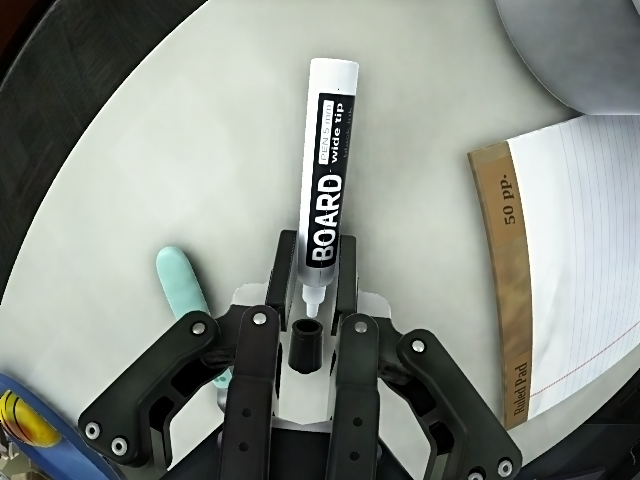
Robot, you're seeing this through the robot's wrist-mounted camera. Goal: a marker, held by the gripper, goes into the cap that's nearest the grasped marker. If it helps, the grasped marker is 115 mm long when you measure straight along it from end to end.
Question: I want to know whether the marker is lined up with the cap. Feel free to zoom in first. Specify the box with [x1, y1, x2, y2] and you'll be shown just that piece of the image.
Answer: [260, 230, 370, 340]
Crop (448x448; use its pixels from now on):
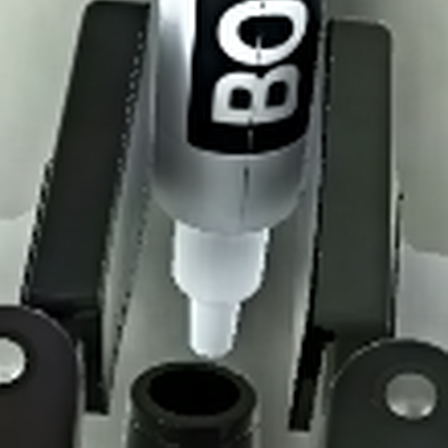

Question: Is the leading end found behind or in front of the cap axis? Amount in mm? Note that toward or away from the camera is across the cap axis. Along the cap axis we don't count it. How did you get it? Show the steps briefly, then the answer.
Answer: Leading end at [210, 348], cap at [194, 391]
Gap along the axis ≈ 2.9 mm
Pushed straight in, it lands at [209, 367]
Its miss has a component of 25.1 px away from the viewer
Scale that way ≈ 4.25 px/mm
Offset = 25.1 / 4.25 = 5.9 mm
=> 5.9 mm behind

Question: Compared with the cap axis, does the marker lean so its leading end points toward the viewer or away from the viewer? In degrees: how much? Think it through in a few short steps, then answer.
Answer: If it were straight, the marker would be seen about 60° from end-on
It's seen about 47° from end-on
Its tail end leans 60 - 47 = 13° toward the viewer, so its leading end points away from the viewer
=> 13° away

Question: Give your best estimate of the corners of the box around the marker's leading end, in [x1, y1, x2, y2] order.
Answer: [189, 334, 231, 362]

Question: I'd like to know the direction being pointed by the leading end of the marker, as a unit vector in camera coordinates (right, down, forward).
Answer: [-0.08, 0.87, 0.48]

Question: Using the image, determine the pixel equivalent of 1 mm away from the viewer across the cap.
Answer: 4.4

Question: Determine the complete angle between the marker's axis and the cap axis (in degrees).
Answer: 13
